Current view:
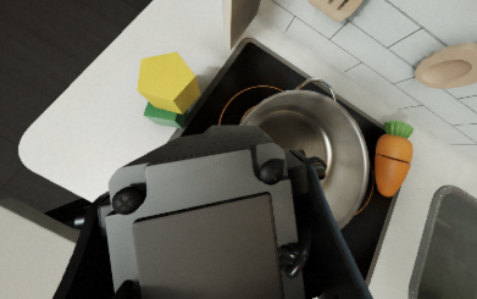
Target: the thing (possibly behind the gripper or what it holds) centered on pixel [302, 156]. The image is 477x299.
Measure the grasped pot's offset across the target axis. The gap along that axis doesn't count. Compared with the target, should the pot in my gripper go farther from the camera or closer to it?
It should go farther from the camera.

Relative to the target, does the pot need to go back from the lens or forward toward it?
Back from the lens, 27 mm.

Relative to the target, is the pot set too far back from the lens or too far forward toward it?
Too far forward toward the lens, 27 mm.
